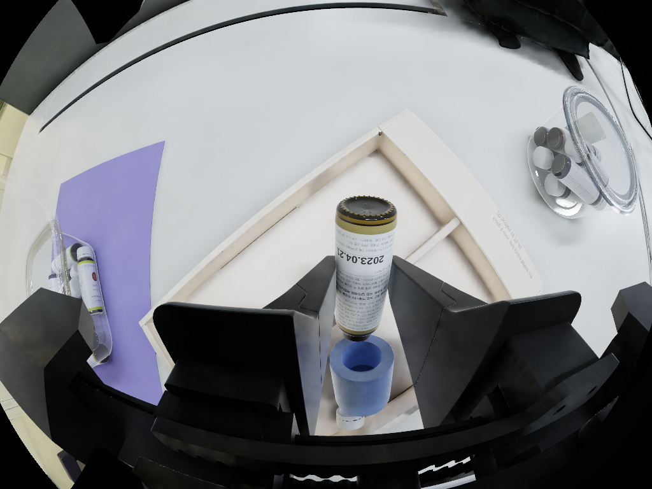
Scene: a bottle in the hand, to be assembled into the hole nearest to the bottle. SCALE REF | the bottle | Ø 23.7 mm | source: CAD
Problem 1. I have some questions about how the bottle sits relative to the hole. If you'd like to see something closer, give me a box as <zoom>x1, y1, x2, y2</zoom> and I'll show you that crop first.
<zoom>210, 150, 480, 420</zoom>
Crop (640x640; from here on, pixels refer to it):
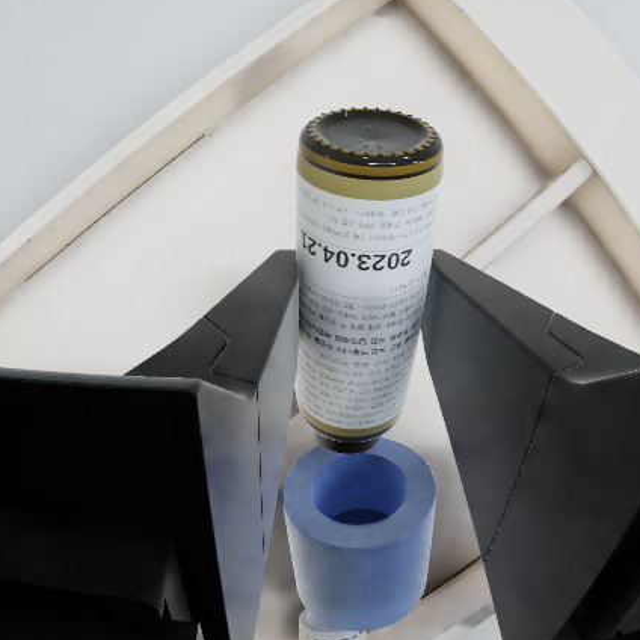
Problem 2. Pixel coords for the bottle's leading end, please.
(347, 425)
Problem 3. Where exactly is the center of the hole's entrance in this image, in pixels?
(359, 487)
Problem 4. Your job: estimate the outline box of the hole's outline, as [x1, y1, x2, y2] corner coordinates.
[310, 453, 407, 524]
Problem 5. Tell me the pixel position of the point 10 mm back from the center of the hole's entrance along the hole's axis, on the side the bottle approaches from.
(358, 461)
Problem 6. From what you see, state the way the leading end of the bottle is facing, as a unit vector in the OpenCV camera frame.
[0.02, 0.86, 0.52]
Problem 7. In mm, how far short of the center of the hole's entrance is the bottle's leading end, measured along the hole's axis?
24.4 mm
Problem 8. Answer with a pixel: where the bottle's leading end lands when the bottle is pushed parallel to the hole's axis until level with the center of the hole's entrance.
(351, 494)
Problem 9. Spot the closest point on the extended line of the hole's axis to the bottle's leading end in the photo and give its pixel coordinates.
(356, 418)
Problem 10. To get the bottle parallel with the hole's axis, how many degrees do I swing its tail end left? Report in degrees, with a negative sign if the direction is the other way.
5.8
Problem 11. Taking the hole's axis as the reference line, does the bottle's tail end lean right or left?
right
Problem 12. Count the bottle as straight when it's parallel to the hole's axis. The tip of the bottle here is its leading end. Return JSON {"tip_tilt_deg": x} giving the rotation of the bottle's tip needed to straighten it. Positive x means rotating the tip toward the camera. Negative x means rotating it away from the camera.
{"tip_tilt_deg": 7.6}
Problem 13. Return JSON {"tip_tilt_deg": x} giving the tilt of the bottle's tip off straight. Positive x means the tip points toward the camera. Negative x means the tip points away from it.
{"tip_tilt_deg": -7.6}
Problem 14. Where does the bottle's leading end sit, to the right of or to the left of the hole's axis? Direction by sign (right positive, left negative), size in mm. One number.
-2.0
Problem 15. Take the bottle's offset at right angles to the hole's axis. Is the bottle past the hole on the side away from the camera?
No
